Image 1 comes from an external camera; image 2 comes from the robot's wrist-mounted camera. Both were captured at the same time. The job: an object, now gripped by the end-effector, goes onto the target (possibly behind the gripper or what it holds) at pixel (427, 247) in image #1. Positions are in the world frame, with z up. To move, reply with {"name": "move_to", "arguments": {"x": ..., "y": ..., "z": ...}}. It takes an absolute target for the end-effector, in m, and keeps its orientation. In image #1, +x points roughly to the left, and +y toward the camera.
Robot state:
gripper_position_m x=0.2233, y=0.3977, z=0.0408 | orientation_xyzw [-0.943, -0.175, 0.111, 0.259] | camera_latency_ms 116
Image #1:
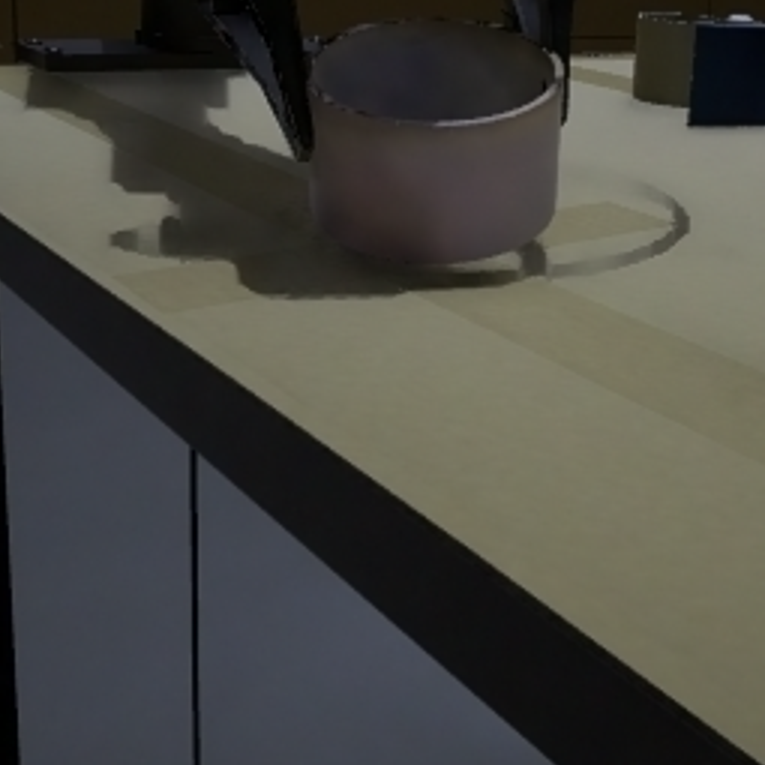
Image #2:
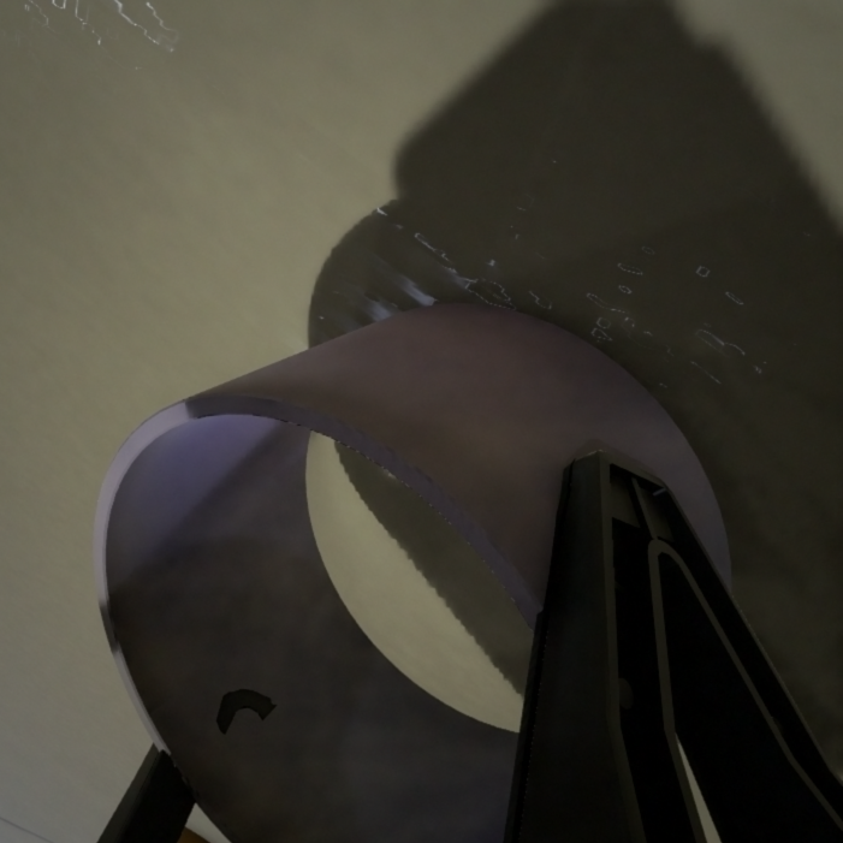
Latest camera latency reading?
116 ms
